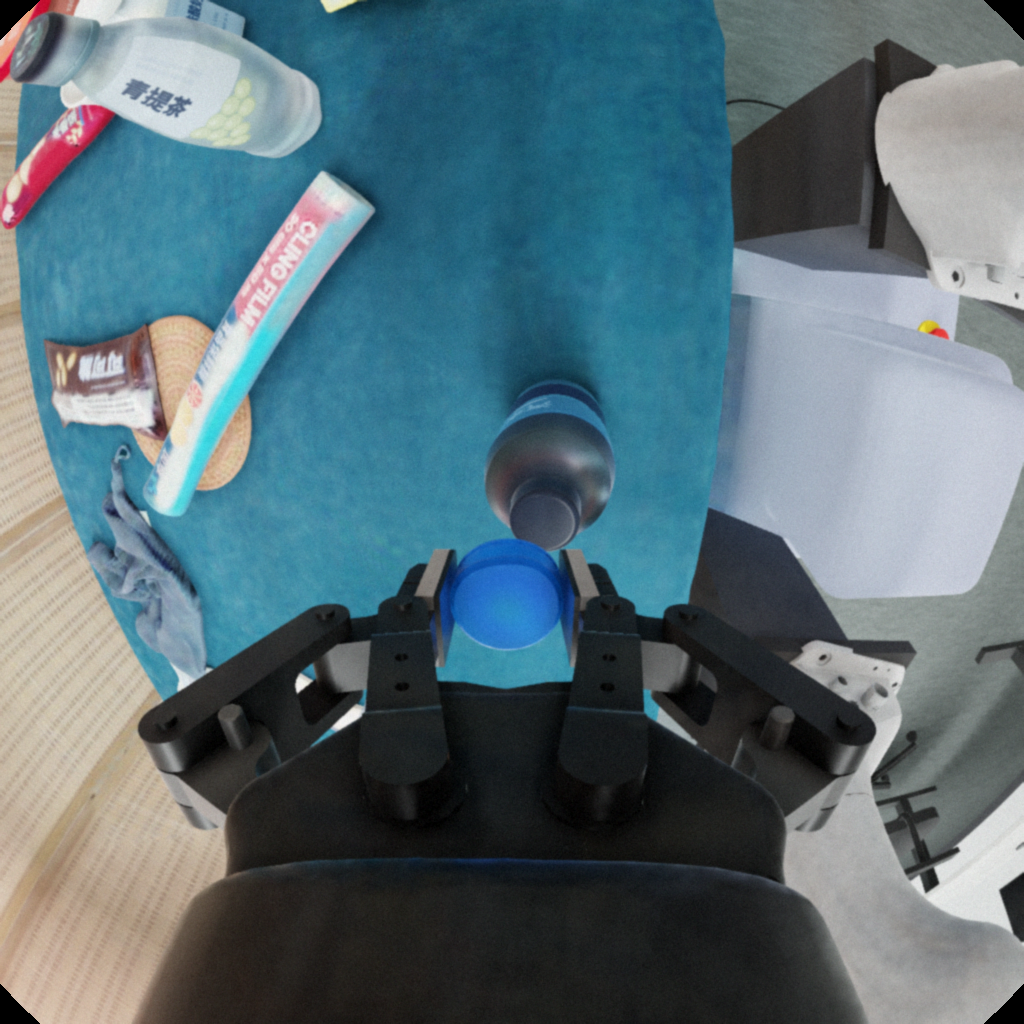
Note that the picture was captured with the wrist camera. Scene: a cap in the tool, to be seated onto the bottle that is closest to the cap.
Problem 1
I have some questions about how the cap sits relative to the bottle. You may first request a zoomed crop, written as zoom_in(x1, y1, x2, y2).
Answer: zoom_in(410, 440, 640, 670)
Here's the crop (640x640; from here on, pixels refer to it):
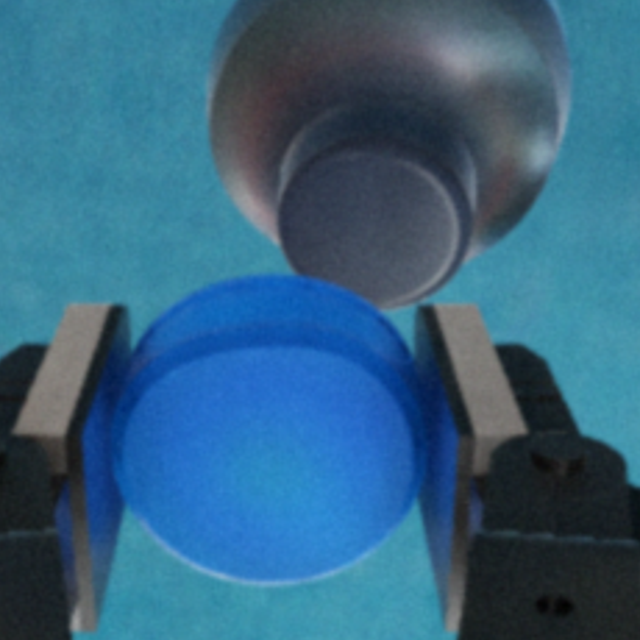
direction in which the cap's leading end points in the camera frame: [-0.01, -0.31, 0.95]
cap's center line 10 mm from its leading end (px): (271,443)
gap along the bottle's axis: 38.9 mm

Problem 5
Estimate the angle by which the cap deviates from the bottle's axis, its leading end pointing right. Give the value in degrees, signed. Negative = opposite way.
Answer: -6

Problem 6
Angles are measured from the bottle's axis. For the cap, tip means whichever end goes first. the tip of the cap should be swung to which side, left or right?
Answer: right

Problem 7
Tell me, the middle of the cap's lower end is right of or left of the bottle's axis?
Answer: left

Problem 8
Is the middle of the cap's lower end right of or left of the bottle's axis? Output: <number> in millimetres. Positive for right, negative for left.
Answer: -9.5
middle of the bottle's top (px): (373,233)
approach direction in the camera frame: [0.11, -0.46, 0.88]

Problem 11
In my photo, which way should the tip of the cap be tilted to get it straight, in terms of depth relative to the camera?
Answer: Toward the camera
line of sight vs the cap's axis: 27 degrees

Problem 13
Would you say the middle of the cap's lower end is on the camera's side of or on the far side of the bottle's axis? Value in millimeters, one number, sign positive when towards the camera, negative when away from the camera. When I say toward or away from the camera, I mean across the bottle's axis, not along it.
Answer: -2.7

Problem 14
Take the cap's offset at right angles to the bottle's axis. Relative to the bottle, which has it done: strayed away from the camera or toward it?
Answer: away
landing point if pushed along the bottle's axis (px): (303,240)
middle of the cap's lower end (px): (271,402)
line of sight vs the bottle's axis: 29 degrees
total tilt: 12 degrees
